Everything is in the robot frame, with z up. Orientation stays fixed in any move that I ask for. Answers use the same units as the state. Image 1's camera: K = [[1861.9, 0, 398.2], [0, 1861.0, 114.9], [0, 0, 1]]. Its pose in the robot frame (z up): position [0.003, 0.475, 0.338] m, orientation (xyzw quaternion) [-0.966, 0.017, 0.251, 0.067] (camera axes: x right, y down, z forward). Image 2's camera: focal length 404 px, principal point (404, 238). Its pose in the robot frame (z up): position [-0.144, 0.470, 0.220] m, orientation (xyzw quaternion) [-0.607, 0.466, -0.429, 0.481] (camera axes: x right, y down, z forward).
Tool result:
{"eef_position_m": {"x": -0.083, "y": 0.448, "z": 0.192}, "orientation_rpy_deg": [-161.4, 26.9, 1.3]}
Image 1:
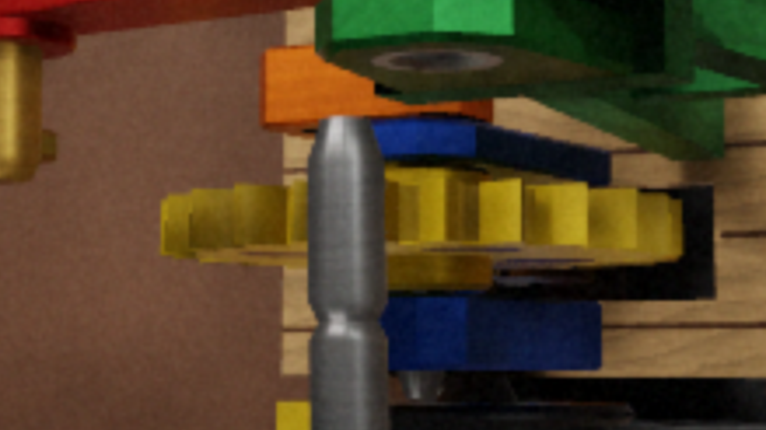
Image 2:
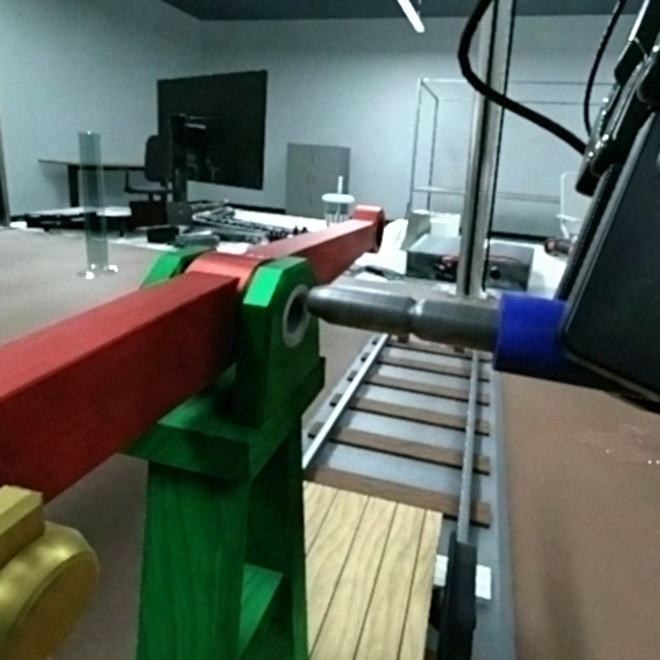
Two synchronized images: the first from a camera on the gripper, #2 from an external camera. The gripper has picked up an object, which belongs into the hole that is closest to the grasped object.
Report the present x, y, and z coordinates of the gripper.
{"x": -0.083, "y": 0.448, "z": 0.192}
